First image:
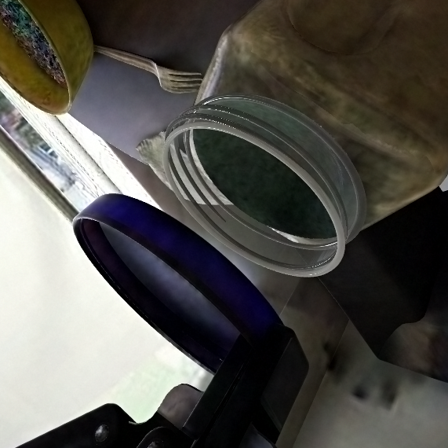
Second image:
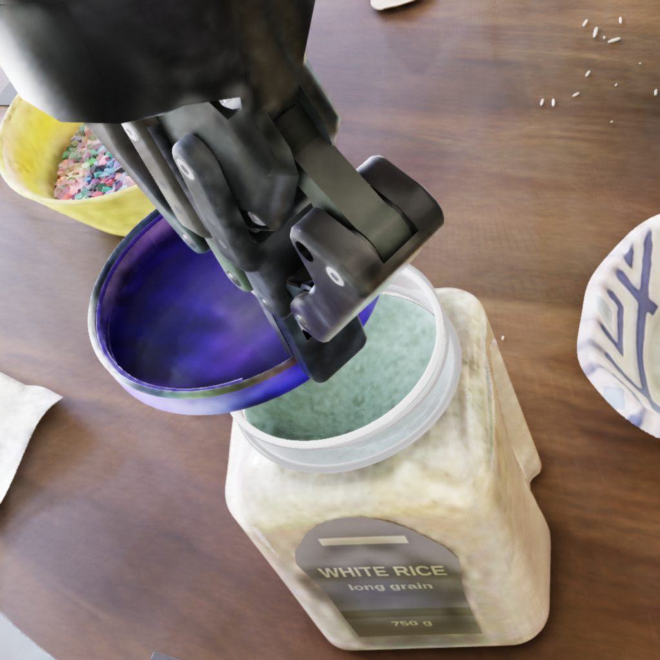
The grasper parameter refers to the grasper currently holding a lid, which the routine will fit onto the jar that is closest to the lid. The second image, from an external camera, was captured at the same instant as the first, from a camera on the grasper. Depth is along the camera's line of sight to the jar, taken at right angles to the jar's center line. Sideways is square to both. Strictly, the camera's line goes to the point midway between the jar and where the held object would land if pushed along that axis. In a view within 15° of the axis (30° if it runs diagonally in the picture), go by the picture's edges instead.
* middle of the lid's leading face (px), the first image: (185, 283)
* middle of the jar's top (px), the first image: (241, 208)
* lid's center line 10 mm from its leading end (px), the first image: (169, 303)
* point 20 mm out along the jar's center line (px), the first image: (213, 244)
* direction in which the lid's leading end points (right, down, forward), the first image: [0.60, -0.63, 0.50]
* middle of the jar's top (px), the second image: (327, 345)
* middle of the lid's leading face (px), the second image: (243, 296)
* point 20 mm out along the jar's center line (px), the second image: (308, 310)
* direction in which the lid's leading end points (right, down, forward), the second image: [0.32, 0.62, 0.72]
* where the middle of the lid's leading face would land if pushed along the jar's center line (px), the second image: (278, 353)
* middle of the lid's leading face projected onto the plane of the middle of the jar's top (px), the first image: (229, 224)

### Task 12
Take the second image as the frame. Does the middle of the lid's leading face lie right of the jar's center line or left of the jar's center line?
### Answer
left

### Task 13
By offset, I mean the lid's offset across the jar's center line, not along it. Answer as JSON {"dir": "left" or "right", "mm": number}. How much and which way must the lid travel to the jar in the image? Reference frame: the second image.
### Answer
{"dir": "right", "mm": 17}

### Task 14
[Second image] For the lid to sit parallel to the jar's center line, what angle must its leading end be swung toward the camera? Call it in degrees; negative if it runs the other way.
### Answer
-0.7

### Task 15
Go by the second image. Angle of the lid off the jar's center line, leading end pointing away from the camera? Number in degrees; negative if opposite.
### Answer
-0.7

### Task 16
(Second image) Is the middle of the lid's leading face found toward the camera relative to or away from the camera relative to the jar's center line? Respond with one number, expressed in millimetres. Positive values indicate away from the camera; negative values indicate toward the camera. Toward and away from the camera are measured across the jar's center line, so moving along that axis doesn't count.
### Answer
8

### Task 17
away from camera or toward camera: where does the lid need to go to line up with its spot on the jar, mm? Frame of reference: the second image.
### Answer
toward camera, 8 mm

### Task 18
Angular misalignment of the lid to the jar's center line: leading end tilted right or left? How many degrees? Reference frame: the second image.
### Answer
left, 0.8°
